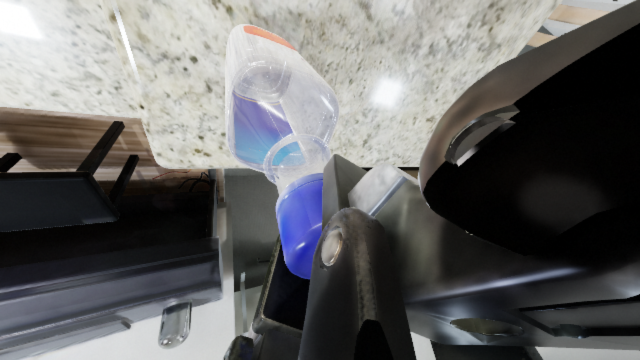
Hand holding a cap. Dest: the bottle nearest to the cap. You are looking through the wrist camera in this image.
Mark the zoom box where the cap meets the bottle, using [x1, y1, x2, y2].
[250, 150, 360, 260]
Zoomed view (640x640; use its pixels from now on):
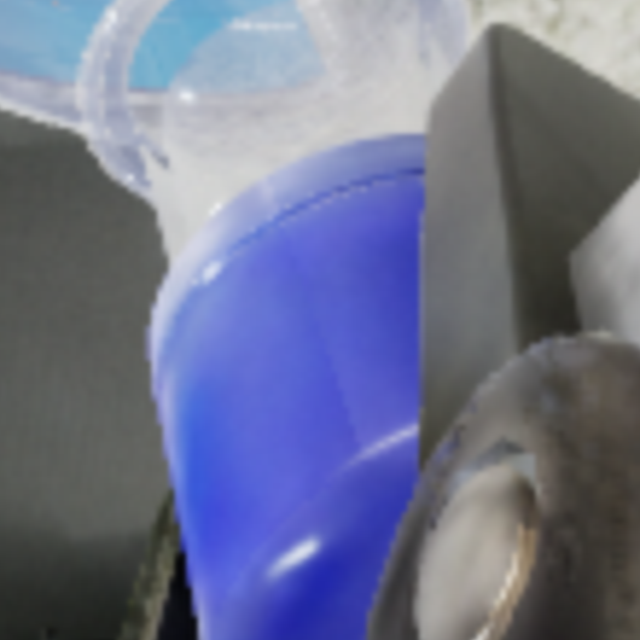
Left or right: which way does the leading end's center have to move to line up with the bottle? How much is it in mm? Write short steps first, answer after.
Leading end at [375, 316], bottle at [353, 254]
Gap along the axis ≈ 5.4 mm
Pushed straight on, it lands at [352, 257]
Its miss has a component of 2.1 px left
Scale that way ≈ 13.94 px/mm
Offset = 2.1 / 13.94 = 0.2 mm
Final answer: Right, 0.2 mm
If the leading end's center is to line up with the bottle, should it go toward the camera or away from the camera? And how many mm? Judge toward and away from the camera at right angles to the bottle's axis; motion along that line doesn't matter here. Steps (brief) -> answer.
Leading end at [375, 316], bottle at [353, 254]
Gap along the axis ≈ 5.4 mm
Pushed straight on, it lands at [352, 257]
Its miss has a component of 2.9 px away from the camera
Scale that way ≈ 8.38 px/mm
Offset = 2.9 / 8.38 = 0.3 mm
Final answer: Toward, 0.3 mm
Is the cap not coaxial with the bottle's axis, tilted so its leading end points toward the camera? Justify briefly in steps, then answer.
If it were straight, the cap would be seen about 56° from end-on
It's seen about 46° from end-on
Its rear end leans 56 - 46 = 10° toward the camera, so its leading end points away from the camera
Final answer: No
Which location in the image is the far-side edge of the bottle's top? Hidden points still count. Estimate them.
[387, 342]
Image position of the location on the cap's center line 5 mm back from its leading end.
[395, 368]
